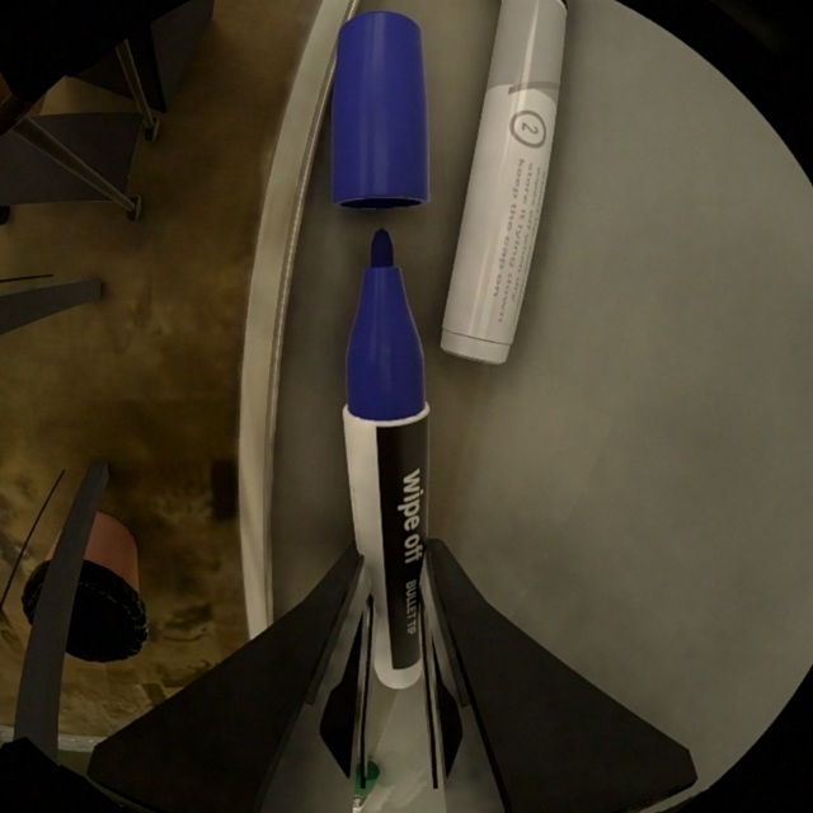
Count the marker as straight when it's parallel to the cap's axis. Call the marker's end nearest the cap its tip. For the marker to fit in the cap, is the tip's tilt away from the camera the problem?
Yes

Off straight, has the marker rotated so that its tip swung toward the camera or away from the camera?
Away from the camera

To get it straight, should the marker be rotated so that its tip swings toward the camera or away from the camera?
Toward the camera
